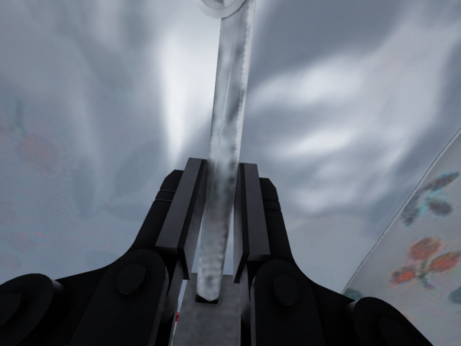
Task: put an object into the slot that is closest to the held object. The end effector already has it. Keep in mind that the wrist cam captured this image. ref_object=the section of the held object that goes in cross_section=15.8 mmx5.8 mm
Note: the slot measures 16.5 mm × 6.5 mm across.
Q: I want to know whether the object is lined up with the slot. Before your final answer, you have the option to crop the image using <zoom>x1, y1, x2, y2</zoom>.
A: <zoom>160, 236, 270, 346</zoom>
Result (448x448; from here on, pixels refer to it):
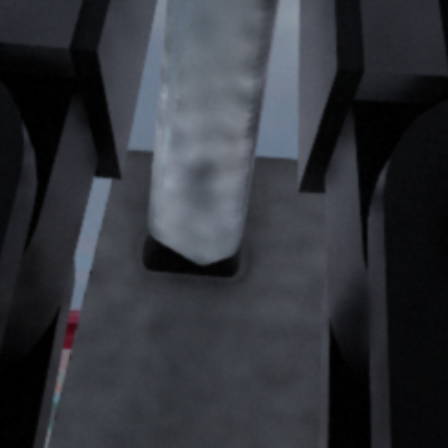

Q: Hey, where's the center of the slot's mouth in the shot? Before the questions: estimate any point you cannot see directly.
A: (192, 253)

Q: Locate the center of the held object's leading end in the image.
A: (195, 247)

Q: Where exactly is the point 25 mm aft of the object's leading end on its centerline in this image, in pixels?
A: (204, 157)

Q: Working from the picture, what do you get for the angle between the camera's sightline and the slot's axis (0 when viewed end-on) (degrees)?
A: 30°

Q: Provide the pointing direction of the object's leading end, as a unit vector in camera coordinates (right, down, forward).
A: [-0.12, 0.88, 0.47]

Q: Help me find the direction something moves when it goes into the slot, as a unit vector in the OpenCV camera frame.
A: [-0.13, 0.91, 0.40]

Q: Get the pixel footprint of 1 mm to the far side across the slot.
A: 6.4

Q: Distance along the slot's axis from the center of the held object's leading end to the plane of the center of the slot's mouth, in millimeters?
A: 1.6 mm

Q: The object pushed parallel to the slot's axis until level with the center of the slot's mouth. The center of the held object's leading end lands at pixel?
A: (194, 253)

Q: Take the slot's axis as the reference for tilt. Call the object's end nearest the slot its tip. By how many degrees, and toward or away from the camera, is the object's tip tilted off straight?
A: 4 degrees, away from the camera.

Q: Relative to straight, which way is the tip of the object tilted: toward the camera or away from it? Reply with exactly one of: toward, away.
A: away

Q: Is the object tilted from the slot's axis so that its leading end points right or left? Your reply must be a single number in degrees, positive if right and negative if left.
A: 0

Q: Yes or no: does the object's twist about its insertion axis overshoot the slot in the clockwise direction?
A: Yes

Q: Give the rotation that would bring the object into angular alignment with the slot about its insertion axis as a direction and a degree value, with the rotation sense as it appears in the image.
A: anticlockwise 15 deg
